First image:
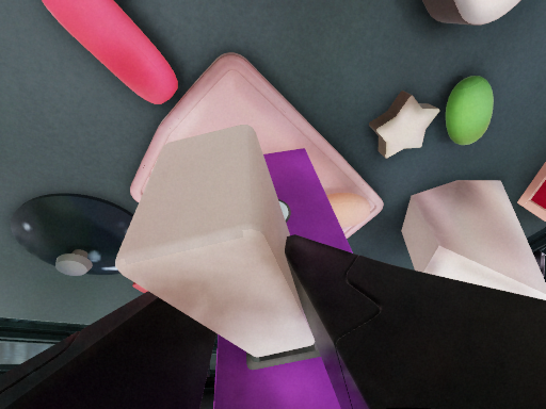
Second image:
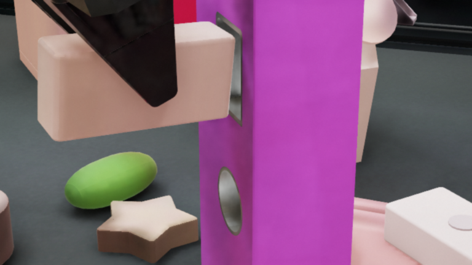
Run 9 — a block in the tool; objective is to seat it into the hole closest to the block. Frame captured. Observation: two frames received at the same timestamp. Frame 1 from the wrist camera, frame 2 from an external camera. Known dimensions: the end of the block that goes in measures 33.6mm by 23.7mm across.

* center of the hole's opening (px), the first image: (279, 308)
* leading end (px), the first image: (279, 305)
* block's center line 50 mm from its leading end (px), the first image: (237, 237)
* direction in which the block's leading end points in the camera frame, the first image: [0.24, 0.66, 0.71]
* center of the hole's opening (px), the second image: (228, 68)
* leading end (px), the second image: (220, 68)
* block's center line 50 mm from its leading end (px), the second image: (101, 82)
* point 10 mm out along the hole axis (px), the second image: (204, 71)
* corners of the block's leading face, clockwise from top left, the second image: (210, 18), (238, 36), (231, 118), (204, 97)
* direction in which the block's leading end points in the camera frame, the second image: [0.87, -0.13, 0.47]
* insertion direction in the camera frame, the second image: [0.93, -0.15, 0.32]
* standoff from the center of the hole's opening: 3.3 mm
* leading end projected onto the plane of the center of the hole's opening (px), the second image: (228, 67)
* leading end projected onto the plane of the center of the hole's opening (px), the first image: (280, 309)
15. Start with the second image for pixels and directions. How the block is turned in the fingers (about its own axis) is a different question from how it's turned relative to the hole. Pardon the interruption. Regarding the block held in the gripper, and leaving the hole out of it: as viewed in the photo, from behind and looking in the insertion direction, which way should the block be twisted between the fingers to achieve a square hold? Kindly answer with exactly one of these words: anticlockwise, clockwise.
anticlockwise
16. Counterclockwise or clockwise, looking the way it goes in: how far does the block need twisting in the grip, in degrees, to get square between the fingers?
counterclockwise, 3 degrees
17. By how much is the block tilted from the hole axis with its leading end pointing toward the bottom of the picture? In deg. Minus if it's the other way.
1
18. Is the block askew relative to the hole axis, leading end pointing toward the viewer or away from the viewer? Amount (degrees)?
away, 10°
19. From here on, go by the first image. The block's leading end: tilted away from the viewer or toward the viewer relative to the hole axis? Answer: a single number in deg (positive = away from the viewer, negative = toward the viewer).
5
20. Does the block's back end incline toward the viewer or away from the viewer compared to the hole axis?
toward
